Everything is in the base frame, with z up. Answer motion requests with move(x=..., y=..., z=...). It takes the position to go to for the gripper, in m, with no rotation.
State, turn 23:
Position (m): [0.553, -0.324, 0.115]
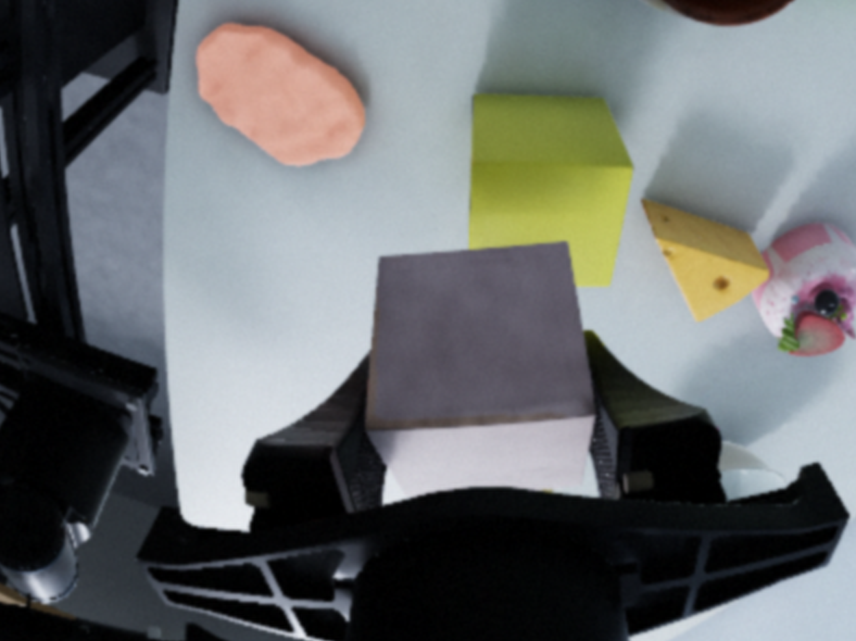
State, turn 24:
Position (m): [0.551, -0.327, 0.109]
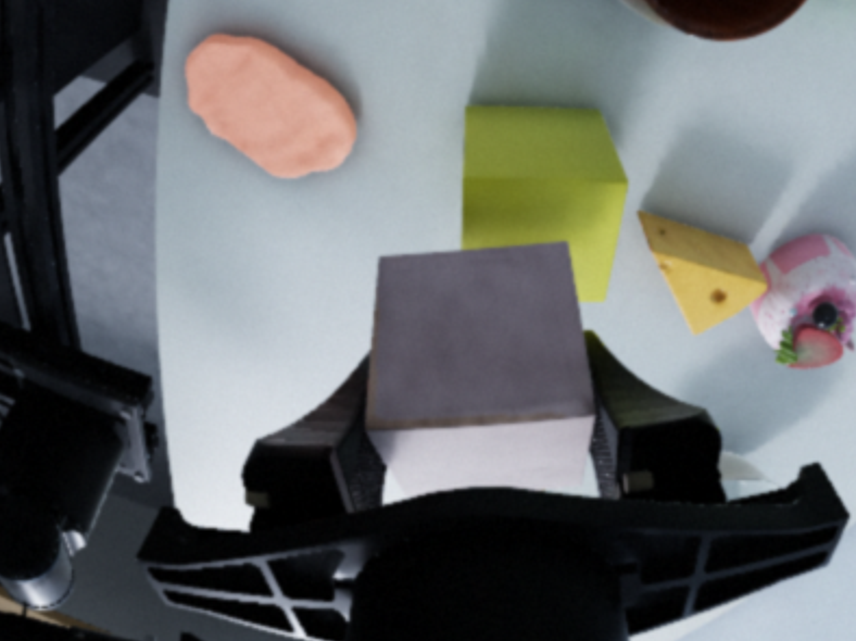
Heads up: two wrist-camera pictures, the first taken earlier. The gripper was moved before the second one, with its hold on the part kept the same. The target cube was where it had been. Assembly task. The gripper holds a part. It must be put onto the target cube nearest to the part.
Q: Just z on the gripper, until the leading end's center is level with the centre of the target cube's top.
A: move(x=0.551, y=-0.327, z=0.083)

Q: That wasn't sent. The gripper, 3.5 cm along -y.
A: move(x=0.551, y=-0.362, z=0.109)

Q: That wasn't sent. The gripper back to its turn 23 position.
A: move(x=0.553, y=-0.324, z=0.115)
